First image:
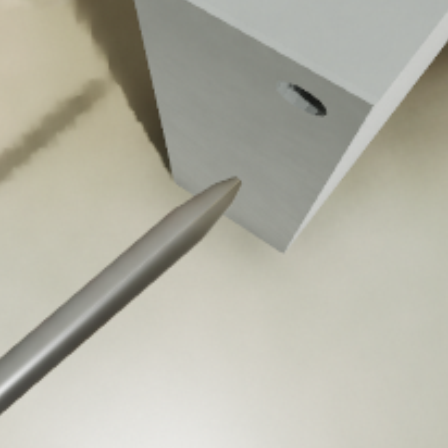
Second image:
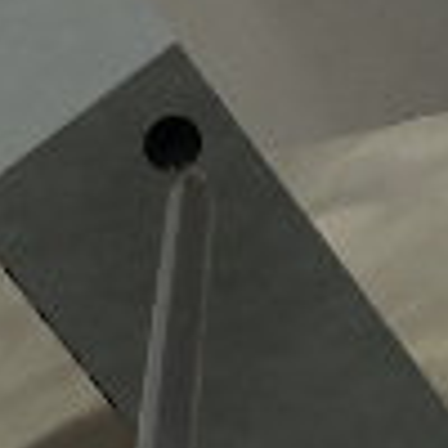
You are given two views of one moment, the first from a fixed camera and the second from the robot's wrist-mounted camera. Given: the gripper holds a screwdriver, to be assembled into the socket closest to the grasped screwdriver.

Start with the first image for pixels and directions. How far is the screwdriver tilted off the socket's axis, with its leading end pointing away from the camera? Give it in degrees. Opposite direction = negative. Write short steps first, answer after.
If it were straight, the screwdriver would be seen about 79° from end-on
It's seen about 71° from end-on
Its tail end leans 79 - 71 = 8° nearer to the camera, so its leading end points further from the camera
Answer: +8

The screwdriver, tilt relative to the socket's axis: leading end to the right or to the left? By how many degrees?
right, 12°
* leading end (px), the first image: (238, 180)
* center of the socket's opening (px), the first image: (300, 99)
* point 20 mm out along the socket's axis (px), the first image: (169, 272)
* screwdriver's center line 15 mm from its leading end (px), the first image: (117, 284)
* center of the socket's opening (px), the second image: (172, 144)
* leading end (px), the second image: (194, 176)
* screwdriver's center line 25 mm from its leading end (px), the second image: (184, 268)
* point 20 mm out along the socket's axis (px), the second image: (221, 215)
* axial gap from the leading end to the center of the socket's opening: 9.4 mm
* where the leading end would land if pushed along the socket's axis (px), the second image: (172, 144)
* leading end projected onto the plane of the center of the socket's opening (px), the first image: (300, 98)

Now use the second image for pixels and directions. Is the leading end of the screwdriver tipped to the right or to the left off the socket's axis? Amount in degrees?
right, 14°

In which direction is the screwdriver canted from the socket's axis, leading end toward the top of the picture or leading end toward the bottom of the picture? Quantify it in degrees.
down, 1°
